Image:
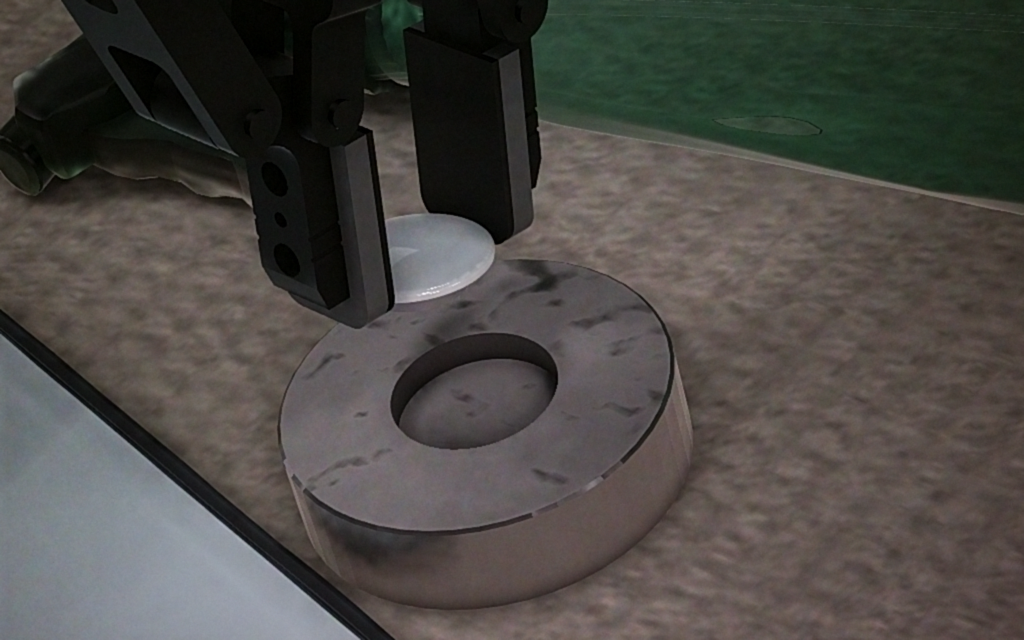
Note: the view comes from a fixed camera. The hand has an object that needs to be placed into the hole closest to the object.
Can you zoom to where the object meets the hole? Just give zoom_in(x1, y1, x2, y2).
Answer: zoom_in(210, 170, 680, 640)
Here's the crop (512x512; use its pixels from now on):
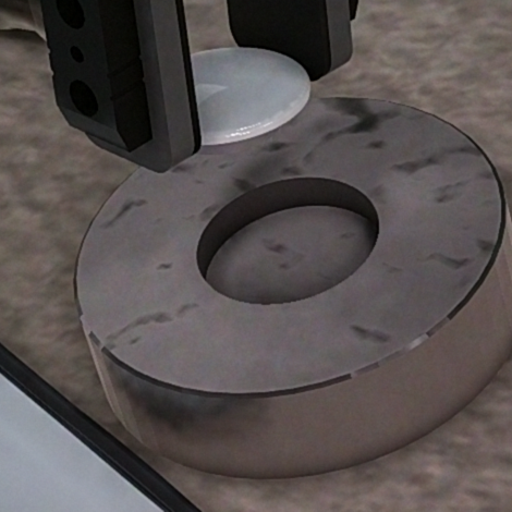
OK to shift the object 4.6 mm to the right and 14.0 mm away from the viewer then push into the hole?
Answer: No. That move goes the wrong way. Tilt the object's upper end 7° to the left and 10° toward the viewer, pivoting on its leading end. Shift the object 4.6 mm to the right and 14.0 mm toward the viewer. Then slide it straight in.
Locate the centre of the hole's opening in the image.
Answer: (287, 239)
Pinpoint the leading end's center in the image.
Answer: (224, 125)
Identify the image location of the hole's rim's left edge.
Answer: (197, 266)
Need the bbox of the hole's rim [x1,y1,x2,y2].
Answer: [196, 177, 378, 304]
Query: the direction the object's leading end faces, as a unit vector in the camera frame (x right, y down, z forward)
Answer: [0.12, 0.86, 0.49]
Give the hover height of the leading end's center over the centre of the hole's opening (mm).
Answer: 15.3
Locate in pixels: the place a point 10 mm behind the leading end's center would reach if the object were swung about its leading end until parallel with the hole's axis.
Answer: (210, 78)
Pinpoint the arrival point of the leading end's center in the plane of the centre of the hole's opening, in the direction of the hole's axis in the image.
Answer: (245, 194)
